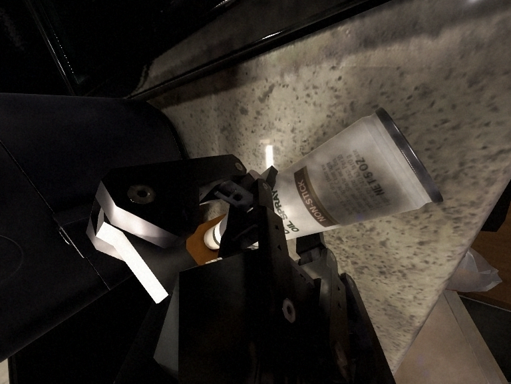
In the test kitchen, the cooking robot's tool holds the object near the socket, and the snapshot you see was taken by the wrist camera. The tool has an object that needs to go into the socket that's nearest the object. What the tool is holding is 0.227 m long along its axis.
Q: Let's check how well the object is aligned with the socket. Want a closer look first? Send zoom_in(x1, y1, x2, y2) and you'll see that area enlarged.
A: zoom_in(180, 200, 280, 300)
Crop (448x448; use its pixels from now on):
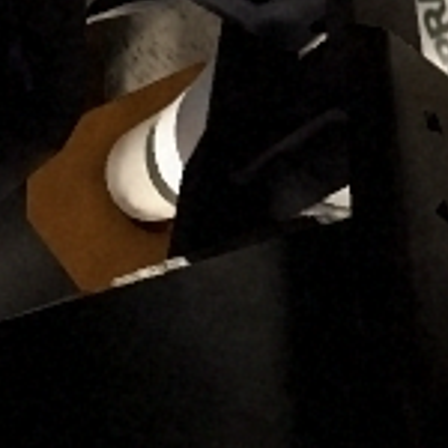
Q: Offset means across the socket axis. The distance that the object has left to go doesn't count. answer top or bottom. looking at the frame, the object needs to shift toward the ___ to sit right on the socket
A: bottom
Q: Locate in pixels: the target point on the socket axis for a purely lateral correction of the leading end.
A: [163, 175]
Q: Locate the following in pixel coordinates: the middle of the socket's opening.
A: [160, 176]
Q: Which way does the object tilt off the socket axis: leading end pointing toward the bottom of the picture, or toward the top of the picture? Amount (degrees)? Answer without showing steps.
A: Up, 1°
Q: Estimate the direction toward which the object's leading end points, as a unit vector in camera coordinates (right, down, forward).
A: [-0.61, 0.40, 0.68]
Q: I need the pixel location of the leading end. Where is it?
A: [147, 173]
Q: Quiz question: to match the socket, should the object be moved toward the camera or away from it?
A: Away from it
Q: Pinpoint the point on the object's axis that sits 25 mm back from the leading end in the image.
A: [180, 158]
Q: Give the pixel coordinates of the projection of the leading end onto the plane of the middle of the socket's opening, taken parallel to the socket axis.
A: [144, 175]
